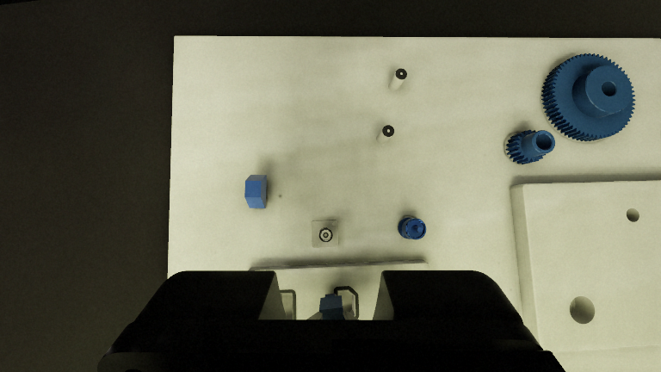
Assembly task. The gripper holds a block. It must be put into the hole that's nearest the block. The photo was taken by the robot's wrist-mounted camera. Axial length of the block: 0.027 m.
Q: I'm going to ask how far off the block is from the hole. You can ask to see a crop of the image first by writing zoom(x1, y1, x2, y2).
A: zoom(260, 272, 360, 372)
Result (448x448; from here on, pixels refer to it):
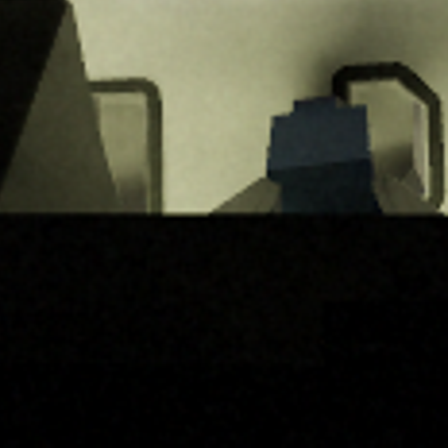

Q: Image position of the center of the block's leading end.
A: (329, 157)

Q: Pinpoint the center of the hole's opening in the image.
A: (388, 152)

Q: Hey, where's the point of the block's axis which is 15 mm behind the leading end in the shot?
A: (328, 207)

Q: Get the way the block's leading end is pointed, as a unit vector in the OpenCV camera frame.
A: [0.01, 0.01, 1.00]

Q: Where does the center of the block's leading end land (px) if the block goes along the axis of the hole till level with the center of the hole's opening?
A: (327, 149)

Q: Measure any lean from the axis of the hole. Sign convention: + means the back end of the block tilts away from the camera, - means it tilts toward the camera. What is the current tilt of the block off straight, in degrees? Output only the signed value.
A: +4

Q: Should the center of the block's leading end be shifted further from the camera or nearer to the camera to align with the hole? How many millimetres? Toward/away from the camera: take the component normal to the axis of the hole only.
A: Further, 3 mm

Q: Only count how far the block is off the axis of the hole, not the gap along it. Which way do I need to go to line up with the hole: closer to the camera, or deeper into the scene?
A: Deeper into the scene.

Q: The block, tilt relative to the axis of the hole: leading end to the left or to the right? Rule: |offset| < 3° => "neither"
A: Right

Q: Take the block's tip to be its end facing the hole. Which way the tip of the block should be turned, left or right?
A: It should be turned to the left.

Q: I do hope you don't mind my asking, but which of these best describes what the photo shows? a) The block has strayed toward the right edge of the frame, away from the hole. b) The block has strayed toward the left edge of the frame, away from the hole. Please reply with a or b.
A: b

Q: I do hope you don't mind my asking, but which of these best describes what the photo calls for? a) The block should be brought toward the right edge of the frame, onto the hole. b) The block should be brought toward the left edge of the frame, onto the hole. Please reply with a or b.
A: a
